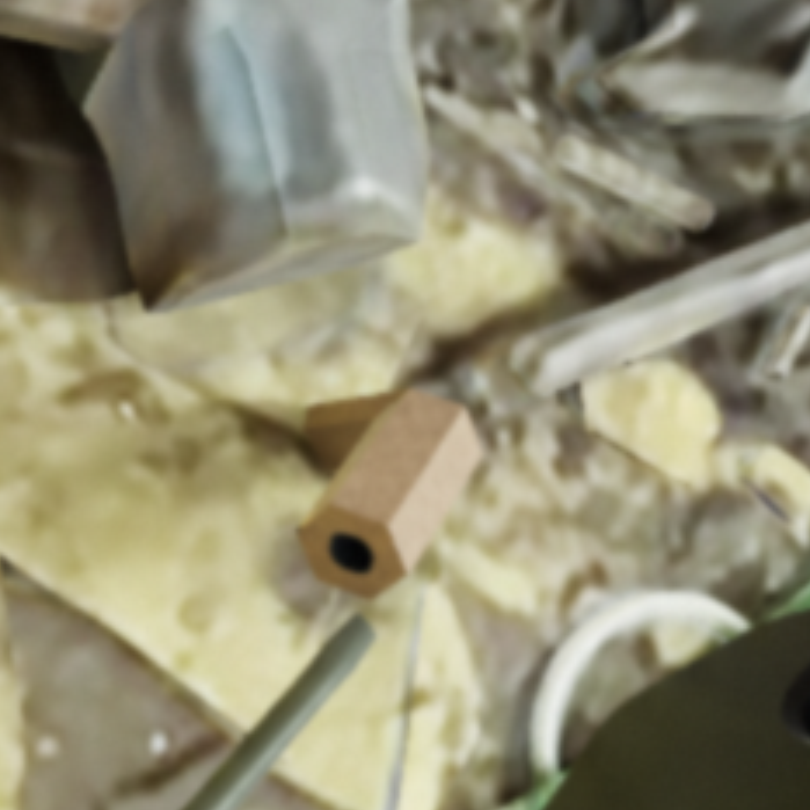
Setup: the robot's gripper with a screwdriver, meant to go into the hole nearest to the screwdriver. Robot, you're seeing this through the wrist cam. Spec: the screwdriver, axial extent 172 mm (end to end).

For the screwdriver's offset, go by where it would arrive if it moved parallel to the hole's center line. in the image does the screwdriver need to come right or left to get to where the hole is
left

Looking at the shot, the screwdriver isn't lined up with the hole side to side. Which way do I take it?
Left

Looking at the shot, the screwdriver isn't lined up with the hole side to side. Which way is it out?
Right

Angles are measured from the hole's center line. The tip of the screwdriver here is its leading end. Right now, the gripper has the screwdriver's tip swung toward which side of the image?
Right

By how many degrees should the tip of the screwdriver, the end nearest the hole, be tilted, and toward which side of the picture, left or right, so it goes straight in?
6° to the left

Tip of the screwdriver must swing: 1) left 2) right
1
